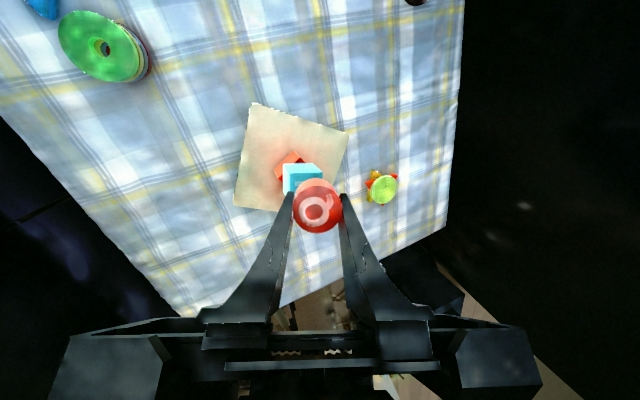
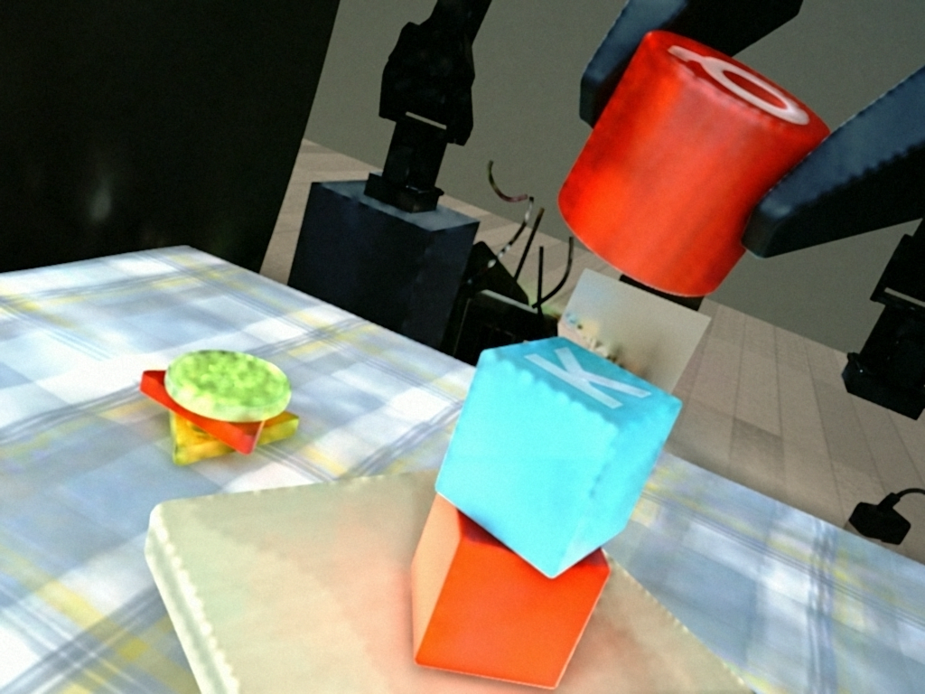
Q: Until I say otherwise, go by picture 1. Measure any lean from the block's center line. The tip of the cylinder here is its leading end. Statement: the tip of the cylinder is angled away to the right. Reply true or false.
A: true
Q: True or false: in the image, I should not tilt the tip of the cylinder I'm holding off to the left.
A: False
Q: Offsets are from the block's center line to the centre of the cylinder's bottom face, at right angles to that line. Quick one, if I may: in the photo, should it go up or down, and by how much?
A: Down, 3.1 mm
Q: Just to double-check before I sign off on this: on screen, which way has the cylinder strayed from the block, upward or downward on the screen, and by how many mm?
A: Upward, 3.1 mm
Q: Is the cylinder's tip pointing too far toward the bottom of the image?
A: Yes
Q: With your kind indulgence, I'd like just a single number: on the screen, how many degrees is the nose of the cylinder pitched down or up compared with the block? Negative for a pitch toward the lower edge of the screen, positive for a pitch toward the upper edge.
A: -10°
